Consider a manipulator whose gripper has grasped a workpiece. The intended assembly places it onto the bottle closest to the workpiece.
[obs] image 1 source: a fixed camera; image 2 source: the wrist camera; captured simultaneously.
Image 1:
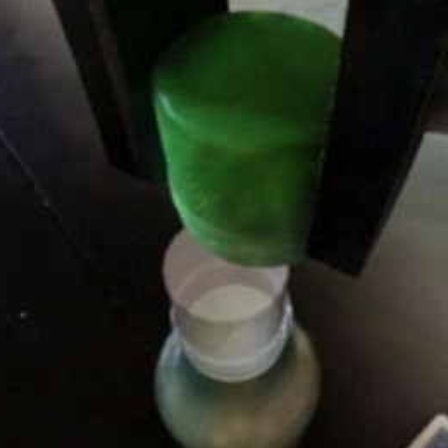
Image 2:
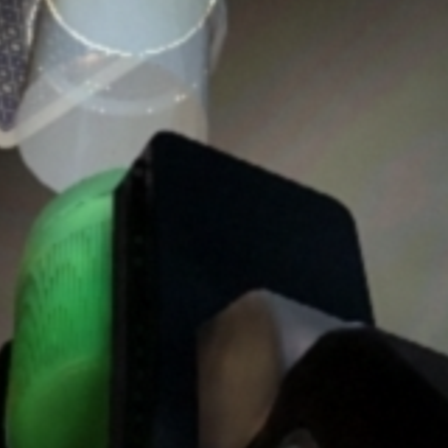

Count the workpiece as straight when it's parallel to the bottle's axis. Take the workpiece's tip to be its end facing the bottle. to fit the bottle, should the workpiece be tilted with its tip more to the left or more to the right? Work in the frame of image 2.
right
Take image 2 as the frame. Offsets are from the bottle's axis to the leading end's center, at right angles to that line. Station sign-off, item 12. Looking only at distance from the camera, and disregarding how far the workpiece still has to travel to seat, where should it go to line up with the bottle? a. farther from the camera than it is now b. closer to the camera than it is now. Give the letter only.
b
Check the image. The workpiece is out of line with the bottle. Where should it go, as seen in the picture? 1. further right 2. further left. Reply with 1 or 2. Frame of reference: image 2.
2
